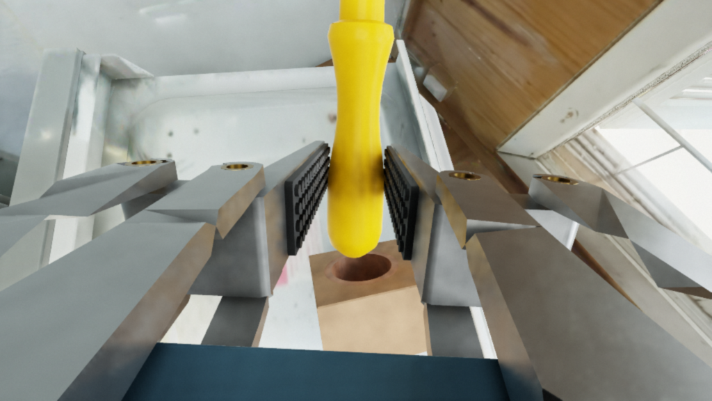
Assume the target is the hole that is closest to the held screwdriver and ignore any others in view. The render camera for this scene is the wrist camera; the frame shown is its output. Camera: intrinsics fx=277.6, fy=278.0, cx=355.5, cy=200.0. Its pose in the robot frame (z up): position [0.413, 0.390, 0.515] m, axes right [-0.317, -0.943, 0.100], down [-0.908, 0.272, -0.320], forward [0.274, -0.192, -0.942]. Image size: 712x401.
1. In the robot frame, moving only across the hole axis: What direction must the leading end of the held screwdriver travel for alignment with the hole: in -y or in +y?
-y

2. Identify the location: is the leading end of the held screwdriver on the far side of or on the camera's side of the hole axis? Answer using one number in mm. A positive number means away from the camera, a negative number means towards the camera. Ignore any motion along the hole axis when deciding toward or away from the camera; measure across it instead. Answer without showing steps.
-1.9

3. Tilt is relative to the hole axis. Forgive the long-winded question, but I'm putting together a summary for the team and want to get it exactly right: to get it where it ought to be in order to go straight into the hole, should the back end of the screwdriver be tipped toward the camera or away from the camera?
Away

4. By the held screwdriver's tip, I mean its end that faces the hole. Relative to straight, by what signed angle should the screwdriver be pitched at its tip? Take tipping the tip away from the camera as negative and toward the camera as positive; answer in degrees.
+15°

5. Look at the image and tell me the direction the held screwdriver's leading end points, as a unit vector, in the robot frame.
[-0.67, 0.17, -0.72]

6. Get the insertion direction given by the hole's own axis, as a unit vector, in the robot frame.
[-0.86, 0.12, -0.50]

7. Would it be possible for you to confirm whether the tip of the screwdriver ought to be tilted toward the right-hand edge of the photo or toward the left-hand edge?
It ought to be tilted toward the right-hand edge.

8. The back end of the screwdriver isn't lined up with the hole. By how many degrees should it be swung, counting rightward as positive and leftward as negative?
-6°
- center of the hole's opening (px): (361, 266)
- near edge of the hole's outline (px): (363, 281)
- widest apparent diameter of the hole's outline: 60 px
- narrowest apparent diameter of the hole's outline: 27 px
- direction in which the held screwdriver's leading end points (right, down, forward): [-0.02, 0.89, 0.46]
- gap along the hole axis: 11.0 mm
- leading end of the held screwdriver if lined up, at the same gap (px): (359, 247)
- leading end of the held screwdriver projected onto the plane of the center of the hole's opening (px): (355, 268)
